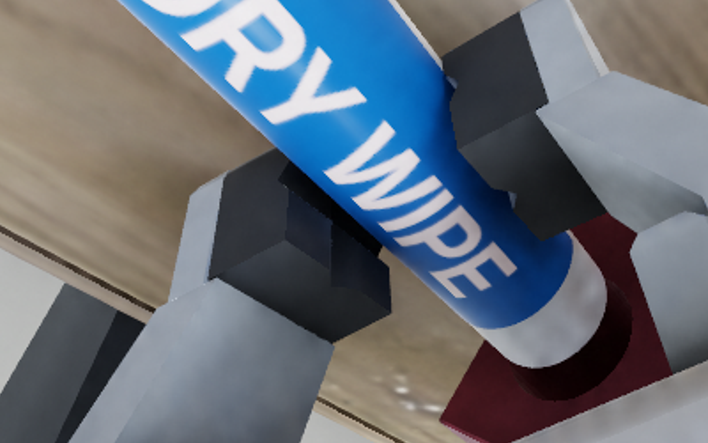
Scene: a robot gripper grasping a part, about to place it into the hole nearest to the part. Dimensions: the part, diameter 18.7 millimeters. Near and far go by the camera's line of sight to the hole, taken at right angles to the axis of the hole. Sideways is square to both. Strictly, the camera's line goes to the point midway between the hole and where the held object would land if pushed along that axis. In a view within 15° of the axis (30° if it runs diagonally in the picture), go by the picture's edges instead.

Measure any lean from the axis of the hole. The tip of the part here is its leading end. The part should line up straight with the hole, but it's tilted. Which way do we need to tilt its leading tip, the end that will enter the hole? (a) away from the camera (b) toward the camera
b
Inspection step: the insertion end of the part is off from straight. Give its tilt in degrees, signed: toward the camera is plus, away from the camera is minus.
-4°
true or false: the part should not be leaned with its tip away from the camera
true
